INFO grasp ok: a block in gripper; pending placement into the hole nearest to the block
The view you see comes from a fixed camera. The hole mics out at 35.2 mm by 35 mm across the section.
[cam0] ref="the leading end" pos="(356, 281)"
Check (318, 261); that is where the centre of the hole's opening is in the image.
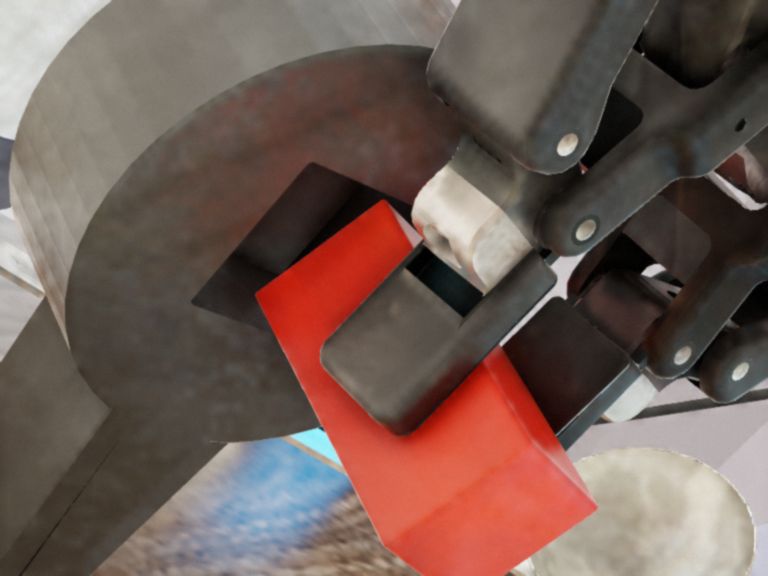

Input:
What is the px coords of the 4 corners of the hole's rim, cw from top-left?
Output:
(311, 159), (443, 220), (324, 352), (188, 303)

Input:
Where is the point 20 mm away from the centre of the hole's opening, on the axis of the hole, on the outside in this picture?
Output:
(361, 336)

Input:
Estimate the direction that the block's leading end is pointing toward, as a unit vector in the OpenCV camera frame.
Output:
[-0.39, -0.67, 0.63]

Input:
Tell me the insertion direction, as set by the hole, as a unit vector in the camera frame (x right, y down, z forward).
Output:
[-0.40, -0.66, 0.64]

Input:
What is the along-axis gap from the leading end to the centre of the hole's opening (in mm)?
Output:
2 mm

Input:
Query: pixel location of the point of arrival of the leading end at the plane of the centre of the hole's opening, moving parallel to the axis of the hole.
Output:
(351, 273)

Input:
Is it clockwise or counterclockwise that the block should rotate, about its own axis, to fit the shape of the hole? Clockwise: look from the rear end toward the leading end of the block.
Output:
Counterclockwise

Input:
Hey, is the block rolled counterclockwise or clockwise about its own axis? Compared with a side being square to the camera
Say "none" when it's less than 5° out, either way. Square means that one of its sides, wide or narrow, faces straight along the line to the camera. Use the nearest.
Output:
Counterclockwise

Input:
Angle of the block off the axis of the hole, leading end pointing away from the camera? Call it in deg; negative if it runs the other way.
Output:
-1

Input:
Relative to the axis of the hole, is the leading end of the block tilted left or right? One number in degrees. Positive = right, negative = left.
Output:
1

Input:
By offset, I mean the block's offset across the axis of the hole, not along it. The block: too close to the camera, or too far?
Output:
Too far

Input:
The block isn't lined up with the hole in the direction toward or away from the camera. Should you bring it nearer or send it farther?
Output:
Nearer
